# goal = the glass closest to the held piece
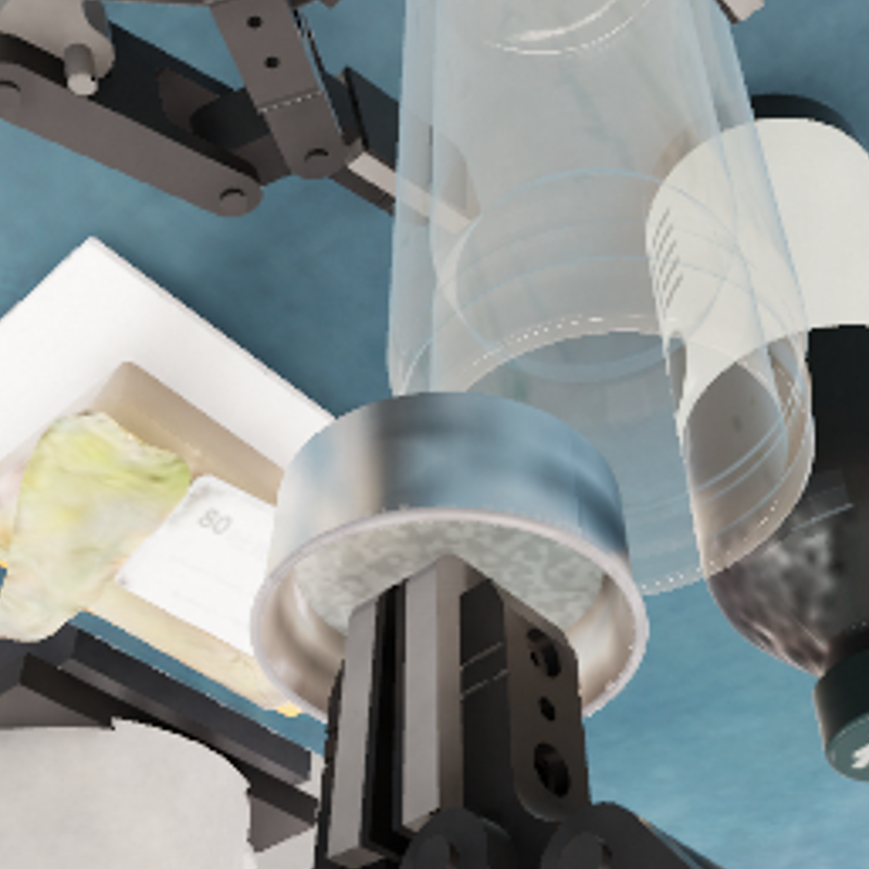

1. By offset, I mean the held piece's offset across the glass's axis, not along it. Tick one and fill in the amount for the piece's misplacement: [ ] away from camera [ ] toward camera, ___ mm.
Toward camera, 7.1 mm
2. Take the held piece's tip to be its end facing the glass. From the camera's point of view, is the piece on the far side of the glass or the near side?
The near side
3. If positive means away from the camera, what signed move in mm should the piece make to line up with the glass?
+7.1 mm
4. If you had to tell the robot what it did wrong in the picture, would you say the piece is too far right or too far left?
I'd say it's too far left.
